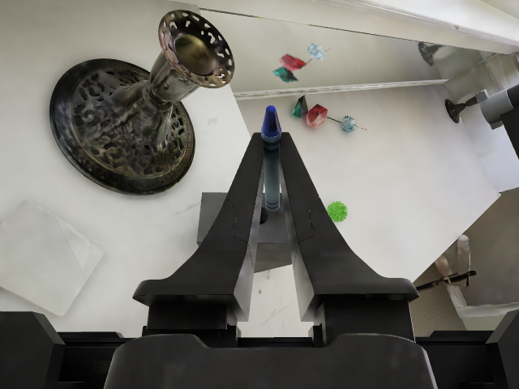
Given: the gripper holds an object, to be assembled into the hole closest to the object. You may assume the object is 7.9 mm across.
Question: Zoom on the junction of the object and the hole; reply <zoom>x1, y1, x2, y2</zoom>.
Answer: <zoom>230, 150, 330, 250</zoom>
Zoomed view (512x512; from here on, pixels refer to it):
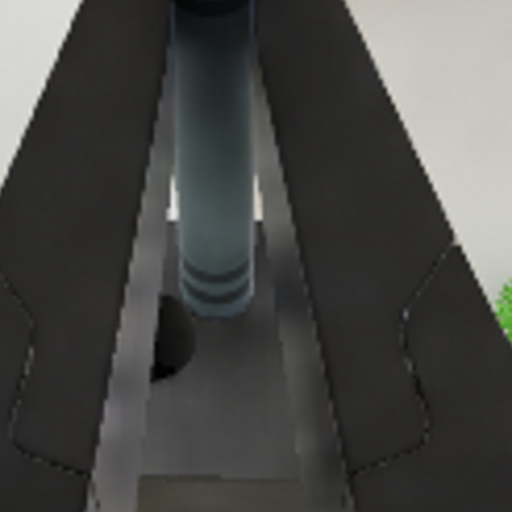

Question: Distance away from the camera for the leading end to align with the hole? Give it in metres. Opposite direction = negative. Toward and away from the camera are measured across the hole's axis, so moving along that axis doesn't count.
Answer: -0.0022
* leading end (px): (217, 293)
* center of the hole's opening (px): (147, 336)
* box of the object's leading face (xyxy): [183, 263, 251, 324]
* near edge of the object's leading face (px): (219, 324)
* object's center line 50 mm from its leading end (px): (212, 48)
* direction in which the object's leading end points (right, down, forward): [0.04, 0.45, 0.89]
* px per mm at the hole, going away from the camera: 8.2
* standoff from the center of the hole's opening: 0.0052 m
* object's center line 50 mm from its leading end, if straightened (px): (210, 49)
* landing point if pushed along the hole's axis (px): (217, 313)
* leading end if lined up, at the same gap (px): (145, 317)
